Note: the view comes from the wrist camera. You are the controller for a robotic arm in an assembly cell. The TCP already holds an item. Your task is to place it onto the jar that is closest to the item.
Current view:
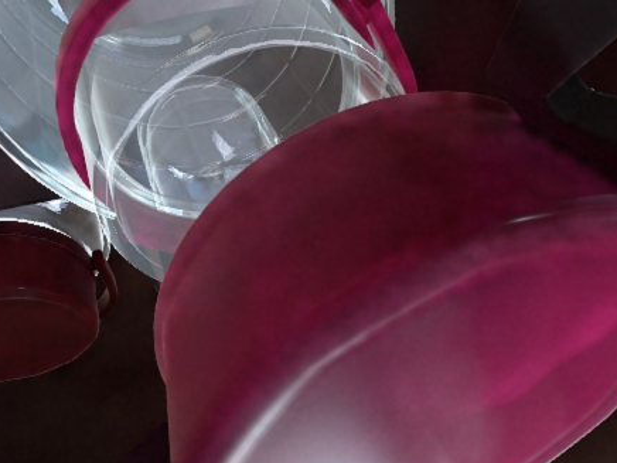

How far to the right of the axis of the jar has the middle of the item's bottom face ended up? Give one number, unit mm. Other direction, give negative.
11
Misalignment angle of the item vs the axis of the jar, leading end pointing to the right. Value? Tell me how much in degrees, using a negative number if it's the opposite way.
0.9
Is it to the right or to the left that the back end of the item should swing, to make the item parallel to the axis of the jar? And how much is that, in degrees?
Right, 0.9°
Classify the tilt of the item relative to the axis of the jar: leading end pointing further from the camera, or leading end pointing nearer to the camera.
Further
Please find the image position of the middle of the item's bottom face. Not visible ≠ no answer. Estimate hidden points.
(389,311)
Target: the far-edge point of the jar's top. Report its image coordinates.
(323,266)
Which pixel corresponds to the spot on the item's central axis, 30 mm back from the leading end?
(449,410)
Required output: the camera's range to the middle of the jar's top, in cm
13.6 cm
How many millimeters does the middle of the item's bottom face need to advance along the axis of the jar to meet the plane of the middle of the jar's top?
52 mm
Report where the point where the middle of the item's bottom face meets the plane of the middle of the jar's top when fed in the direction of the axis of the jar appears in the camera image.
(311,182)
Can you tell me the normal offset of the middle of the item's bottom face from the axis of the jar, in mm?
11 mm
